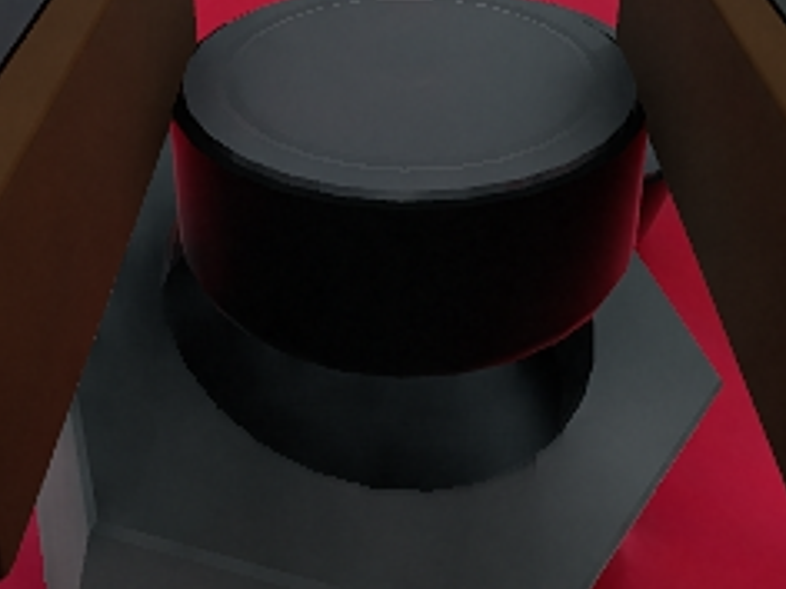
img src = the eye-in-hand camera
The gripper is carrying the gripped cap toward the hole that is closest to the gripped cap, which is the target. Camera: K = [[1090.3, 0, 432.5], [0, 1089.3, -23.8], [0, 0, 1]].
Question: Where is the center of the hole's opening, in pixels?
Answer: [385, 282]

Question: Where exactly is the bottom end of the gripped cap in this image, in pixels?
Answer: [409, 227]

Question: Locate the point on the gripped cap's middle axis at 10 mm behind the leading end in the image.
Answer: [410, 115]

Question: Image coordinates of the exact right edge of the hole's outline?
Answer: [594, 360]

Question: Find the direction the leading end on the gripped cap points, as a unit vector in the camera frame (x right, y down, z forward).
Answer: [-0.02, 0.93, 0.37]

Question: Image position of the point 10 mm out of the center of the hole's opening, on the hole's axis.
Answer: [416, 194]

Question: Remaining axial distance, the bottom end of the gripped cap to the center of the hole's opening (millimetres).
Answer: 6.2 mm

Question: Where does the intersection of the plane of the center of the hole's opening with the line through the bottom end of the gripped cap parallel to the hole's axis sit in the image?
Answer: [390, 280]

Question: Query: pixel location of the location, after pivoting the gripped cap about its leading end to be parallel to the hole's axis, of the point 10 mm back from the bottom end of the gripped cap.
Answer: [442, 133]

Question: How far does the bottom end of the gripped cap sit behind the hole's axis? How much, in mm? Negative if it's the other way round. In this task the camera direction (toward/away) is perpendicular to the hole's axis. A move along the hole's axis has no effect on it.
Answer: 0.3

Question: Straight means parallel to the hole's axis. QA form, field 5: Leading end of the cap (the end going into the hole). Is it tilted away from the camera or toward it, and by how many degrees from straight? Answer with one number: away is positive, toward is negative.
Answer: -7.9°

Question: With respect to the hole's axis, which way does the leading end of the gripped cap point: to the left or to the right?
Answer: right

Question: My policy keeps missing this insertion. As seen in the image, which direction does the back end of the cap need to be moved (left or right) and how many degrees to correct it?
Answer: Right, 16.0 degrees
